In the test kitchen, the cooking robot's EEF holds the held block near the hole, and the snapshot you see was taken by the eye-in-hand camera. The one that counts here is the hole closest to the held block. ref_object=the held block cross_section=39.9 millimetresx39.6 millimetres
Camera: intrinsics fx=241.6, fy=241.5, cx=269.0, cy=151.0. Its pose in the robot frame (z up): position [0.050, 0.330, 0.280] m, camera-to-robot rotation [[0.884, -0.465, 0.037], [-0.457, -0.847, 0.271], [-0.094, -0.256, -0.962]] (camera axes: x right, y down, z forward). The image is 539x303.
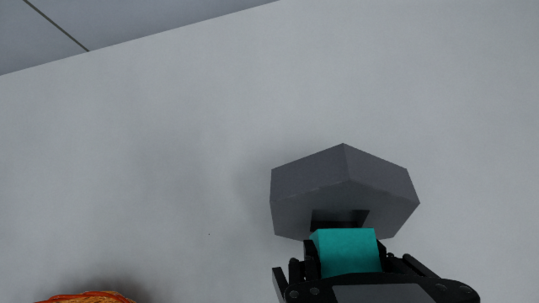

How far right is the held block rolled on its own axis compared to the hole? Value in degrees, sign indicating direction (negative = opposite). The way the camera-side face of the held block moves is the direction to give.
+5
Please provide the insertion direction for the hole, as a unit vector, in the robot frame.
[0.42, 0.79, -0.44]
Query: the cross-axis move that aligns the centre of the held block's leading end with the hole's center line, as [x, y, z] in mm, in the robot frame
[0.0, 0.0, 0.0]
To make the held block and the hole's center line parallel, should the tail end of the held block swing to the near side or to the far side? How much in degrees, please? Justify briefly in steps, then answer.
If it were straight, the held block would be seen about 67° from end-on
It's seen about 83° from end-on
Its tail end leans 83 - 67 = 16° to the far side, so its leading end points to the near side
Answer: 16 deg to the near side
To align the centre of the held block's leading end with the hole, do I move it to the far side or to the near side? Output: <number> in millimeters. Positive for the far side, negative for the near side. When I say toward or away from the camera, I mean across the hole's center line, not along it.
0.0
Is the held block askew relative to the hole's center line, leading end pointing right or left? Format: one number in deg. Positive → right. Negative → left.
0
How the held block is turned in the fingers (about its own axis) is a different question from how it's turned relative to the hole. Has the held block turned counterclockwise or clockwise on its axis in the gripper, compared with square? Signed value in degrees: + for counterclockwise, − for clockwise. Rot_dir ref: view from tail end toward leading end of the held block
-2
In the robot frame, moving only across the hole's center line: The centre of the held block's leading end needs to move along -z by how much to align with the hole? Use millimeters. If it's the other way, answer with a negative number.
0.0
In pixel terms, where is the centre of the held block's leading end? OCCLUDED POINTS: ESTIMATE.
[338, 231]
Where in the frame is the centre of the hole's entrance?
[337, 221]
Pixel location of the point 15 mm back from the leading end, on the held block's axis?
[341, 253]
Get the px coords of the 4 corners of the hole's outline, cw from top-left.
[312, 209], [370, 209], [358, 232], [309, 231]
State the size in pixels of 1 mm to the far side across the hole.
0.6
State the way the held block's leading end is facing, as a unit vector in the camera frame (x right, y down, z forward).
[-0.02, -0.90, 0.44]
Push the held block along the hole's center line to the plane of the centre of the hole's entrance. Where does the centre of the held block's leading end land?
[337, 221]
